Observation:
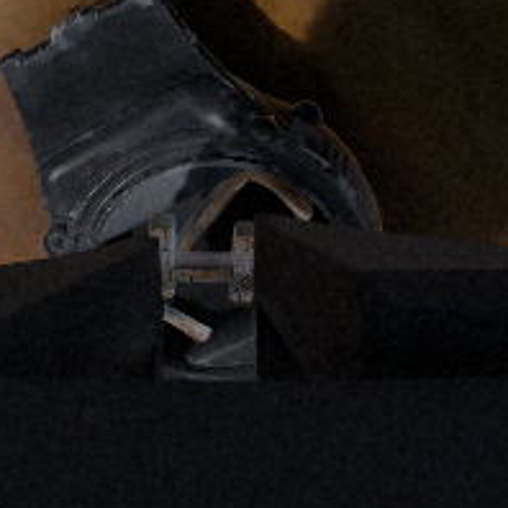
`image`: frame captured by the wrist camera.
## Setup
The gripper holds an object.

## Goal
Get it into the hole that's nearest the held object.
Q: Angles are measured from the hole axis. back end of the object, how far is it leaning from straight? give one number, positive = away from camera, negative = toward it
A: +7°

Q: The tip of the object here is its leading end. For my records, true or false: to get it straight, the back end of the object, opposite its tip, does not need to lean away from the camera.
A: True

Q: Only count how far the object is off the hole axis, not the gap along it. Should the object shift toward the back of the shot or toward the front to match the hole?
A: Toward the back

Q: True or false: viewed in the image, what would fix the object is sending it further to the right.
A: True

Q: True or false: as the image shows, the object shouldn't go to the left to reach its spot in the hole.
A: True
